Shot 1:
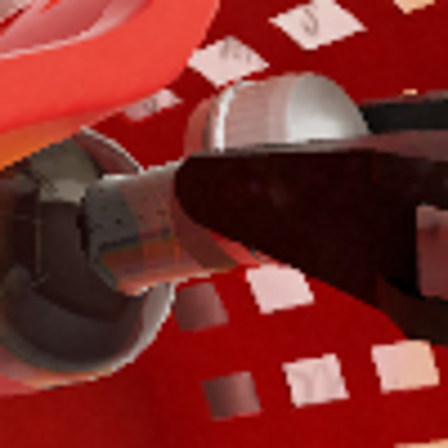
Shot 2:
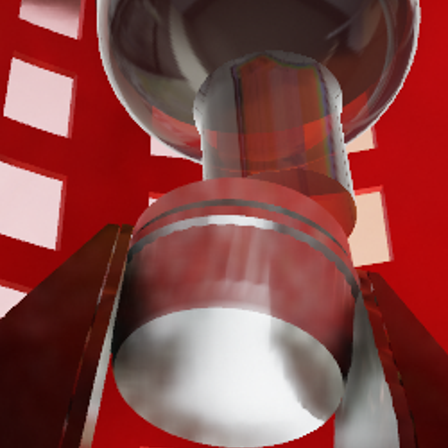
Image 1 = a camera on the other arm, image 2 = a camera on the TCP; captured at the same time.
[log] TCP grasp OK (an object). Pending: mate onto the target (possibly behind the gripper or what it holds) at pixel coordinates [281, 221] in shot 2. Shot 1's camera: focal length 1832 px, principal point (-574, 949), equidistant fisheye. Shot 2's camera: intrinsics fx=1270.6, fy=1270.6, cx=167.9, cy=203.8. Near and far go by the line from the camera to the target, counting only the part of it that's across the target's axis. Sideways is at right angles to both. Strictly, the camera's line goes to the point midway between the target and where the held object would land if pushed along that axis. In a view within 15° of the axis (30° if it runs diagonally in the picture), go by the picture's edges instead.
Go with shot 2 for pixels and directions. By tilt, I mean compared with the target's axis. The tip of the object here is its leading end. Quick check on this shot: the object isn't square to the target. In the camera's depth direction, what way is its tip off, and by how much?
Away from the camera, 2°

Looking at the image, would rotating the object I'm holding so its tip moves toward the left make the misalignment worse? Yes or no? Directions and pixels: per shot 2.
No

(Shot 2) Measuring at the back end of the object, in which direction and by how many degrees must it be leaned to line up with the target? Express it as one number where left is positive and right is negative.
-8°

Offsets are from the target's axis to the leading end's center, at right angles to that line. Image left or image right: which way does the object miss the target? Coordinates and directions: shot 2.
Image left

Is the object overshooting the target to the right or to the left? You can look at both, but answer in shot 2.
left

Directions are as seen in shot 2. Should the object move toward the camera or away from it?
toward

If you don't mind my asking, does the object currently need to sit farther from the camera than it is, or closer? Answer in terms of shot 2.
closer

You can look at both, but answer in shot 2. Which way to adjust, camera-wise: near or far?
Near.
